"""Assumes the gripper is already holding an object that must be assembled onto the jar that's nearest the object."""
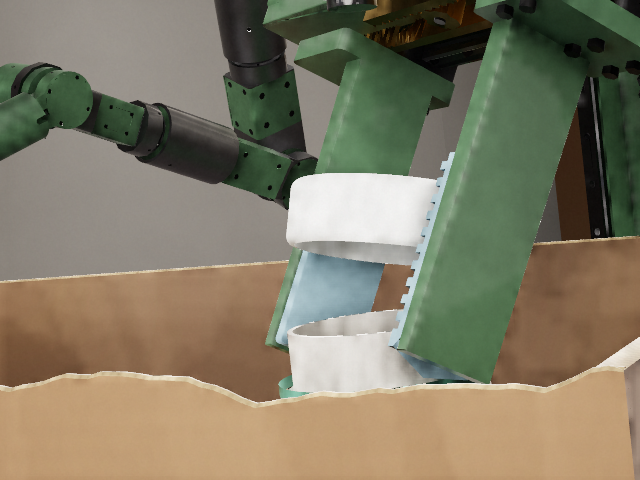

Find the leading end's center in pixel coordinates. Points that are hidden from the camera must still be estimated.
(390, 254)
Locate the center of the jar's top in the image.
(376, 321)
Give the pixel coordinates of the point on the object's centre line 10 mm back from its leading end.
(394, 213)
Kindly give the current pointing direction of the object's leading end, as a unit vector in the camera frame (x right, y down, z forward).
[-0.10, 0.99, -0.11]
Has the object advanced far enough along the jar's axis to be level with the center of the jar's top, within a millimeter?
No
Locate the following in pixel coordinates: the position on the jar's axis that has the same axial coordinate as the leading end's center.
(369, 258)
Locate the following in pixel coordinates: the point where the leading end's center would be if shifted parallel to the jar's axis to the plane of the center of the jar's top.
(397, 317)
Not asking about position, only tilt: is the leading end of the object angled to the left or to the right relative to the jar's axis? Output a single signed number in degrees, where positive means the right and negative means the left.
-11.7
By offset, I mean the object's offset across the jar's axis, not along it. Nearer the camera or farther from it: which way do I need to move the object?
Nearer the camera.
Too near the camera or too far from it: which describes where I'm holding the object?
Too far from it.
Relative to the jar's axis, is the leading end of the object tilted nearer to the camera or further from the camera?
Nearer
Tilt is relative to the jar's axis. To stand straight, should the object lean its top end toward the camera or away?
toward
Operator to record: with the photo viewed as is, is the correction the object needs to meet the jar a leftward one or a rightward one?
Leftward
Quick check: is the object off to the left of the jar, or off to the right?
It's off to the right.
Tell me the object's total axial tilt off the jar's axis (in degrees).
15.6
